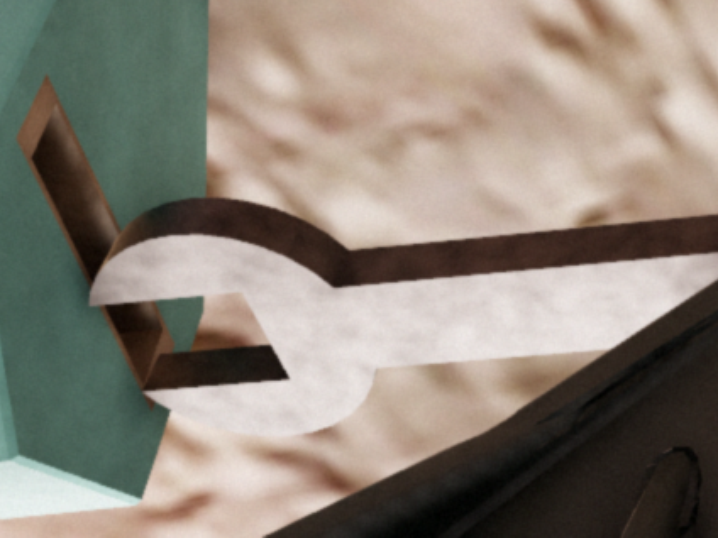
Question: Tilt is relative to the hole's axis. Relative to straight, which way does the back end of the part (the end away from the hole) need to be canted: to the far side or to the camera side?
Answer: Far side
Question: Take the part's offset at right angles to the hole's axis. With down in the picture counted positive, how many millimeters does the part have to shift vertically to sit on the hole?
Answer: -6.7 mm
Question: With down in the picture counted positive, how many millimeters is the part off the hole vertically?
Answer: 6.7 mm
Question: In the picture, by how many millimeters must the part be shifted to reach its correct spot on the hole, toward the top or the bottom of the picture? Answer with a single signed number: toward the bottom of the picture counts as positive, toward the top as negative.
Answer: -6.7 mm
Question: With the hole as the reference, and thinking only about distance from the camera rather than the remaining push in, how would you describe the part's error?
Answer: Further from the camera than the target
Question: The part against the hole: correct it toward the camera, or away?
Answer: toward the camera
